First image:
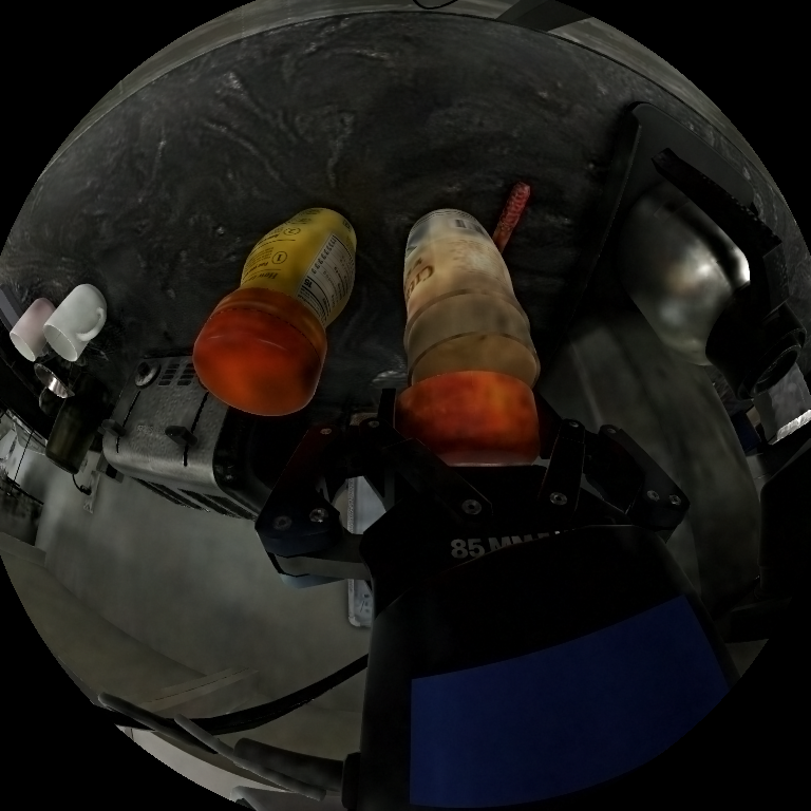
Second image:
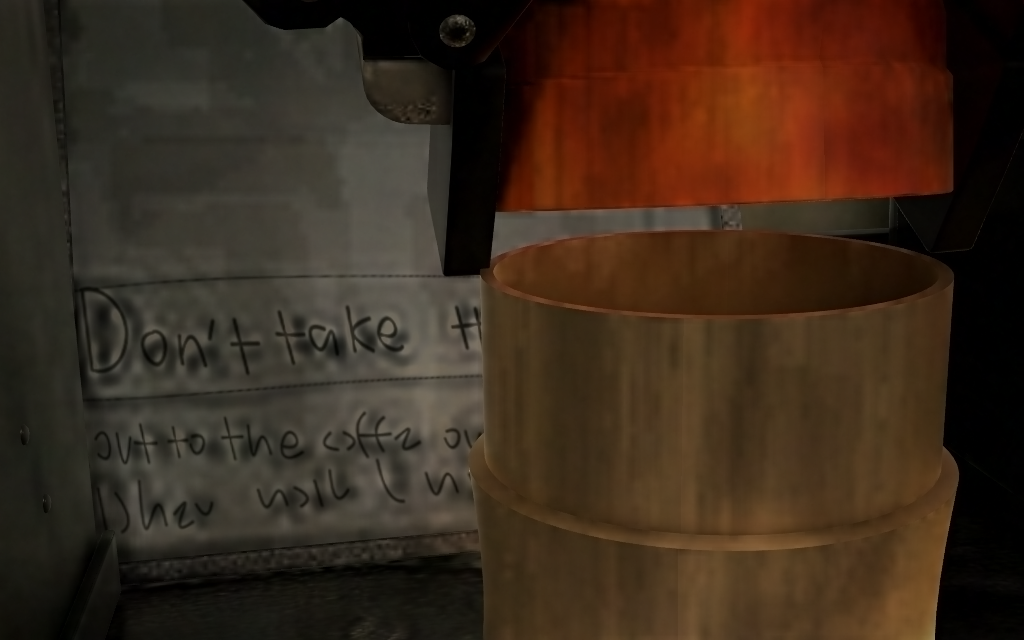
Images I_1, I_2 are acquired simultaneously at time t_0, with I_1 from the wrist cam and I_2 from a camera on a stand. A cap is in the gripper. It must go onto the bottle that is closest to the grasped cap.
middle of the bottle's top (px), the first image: (474, 381)
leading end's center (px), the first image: (464, 408)
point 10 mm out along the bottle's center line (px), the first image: (477, 397)
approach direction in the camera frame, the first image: [0.02, -0.83, 0.56]
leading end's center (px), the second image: (705, 201)
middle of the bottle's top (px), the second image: (710, 265)
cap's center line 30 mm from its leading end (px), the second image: (700, 10)
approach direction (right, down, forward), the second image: [0.02, 0.97, 0.23]
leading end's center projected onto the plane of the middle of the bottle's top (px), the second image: (704, 248)
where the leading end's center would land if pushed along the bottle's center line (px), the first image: (462, 397)

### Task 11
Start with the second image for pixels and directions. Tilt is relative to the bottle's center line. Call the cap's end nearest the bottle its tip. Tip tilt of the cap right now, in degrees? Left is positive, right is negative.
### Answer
-2.4°

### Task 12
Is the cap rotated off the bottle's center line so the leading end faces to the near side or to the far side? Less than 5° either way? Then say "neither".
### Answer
near side

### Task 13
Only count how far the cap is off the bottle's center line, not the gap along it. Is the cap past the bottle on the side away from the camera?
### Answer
Yes

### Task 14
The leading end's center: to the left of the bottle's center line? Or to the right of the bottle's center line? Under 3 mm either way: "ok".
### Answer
ok

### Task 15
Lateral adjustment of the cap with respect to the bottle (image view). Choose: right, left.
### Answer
Right

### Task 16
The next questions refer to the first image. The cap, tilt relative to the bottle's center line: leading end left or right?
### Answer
right
